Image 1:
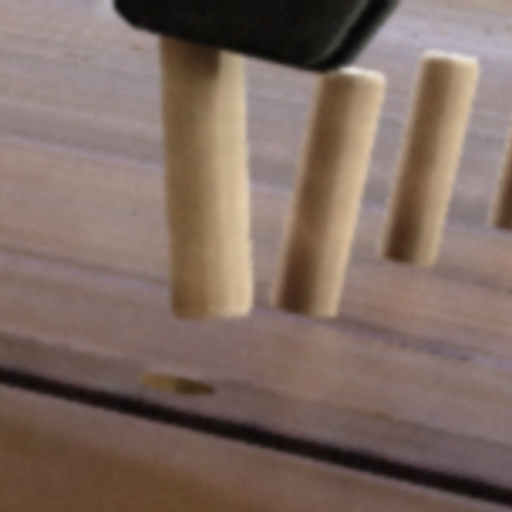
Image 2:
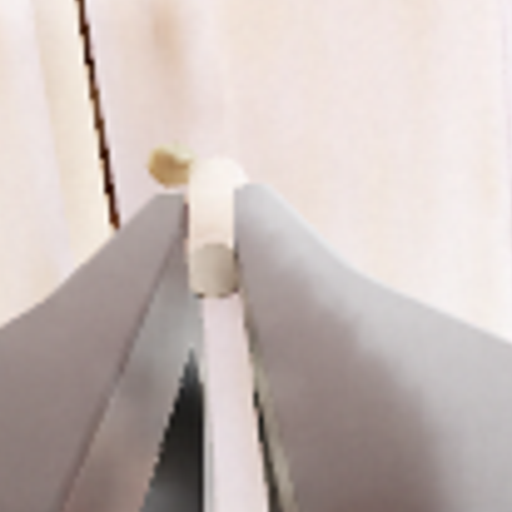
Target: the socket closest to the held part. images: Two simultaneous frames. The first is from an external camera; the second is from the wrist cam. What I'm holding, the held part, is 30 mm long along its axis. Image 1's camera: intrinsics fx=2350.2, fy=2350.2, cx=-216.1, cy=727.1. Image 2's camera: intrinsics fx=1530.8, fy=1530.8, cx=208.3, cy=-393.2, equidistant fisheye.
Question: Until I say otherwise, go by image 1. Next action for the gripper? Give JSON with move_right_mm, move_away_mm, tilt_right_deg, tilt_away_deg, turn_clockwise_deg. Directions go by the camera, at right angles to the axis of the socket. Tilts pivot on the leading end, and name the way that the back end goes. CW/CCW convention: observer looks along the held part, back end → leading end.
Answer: {"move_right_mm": -1.5, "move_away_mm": -4.5, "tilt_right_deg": 14, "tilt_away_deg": -9, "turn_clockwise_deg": 0}

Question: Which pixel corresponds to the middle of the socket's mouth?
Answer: (176, 384)

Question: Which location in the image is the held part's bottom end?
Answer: (211, 317)

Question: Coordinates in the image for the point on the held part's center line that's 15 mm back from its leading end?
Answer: (202, 94)

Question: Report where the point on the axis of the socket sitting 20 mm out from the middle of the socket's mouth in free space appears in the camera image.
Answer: (234, 85)

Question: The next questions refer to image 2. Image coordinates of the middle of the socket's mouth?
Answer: (173, 164)

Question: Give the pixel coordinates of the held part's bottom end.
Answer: (218, 182)

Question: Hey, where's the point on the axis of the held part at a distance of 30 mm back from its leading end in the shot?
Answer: (214, 269)

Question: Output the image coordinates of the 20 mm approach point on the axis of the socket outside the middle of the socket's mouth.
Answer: (154, 269)

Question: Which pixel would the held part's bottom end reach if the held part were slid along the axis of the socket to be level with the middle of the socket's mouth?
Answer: (220, 163)

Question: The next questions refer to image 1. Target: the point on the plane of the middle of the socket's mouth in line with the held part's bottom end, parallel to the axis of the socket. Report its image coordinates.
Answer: (200, 375)

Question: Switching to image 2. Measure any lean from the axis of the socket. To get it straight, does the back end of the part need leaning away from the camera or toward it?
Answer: Away from the camera

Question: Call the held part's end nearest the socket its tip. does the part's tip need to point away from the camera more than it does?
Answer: no
